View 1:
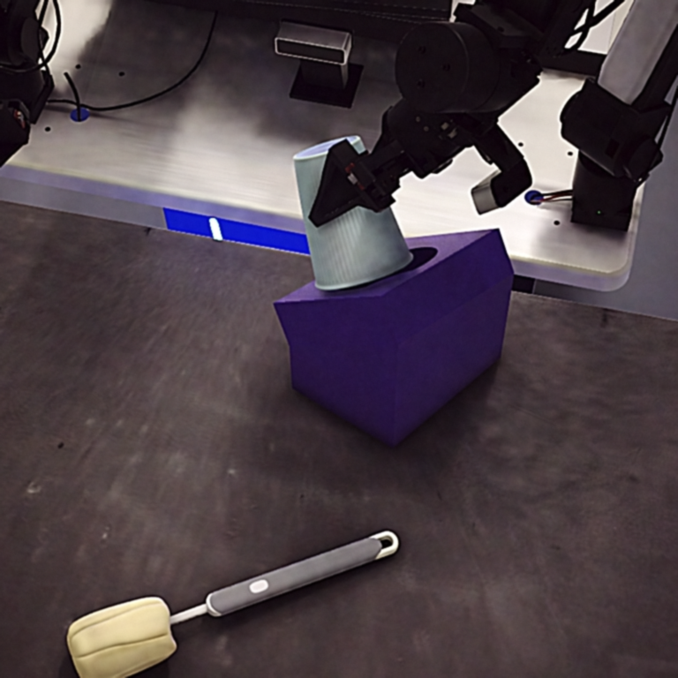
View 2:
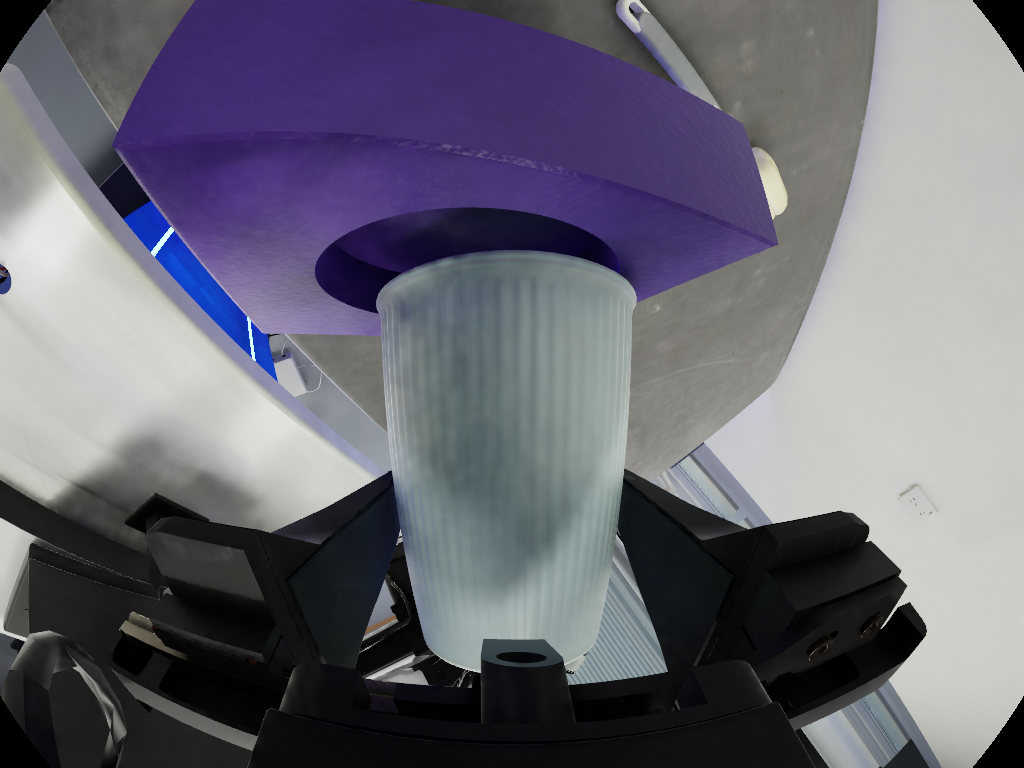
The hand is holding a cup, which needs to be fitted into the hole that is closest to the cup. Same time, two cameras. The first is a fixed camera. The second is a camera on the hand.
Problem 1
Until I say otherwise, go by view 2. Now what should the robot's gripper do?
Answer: Swing the cup's tail end 3° further from the camera, pivoting on its leading end. Move the cup 12.0 mm to the left and 12.6 mm nearer to the camera. Then guide it straight in.
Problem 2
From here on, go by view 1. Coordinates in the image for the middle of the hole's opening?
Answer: (385, 267)
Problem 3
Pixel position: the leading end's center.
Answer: (364, 271)
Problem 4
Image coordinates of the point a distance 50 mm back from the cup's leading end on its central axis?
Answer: (347, 213)
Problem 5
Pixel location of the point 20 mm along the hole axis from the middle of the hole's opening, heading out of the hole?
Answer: (377, 245)
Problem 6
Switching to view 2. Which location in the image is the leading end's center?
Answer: (505, 306)
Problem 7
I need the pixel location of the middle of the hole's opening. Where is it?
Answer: (465, 283)
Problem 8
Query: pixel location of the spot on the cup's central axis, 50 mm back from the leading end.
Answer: (507, 464)
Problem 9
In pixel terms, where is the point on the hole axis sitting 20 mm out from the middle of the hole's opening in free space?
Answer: (466, 350)
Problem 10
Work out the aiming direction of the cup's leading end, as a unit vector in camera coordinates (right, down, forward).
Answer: [-0.02, -0.99, 0.15]
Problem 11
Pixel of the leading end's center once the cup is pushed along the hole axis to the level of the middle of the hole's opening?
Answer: (504, 296)
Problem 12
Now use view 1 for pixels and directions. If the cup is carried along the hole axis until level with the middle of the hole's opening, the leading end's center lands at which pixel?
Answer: (366, 275)
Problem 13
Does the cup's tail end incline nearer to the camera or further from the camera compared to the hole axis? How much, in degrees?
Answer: nearer, 1°
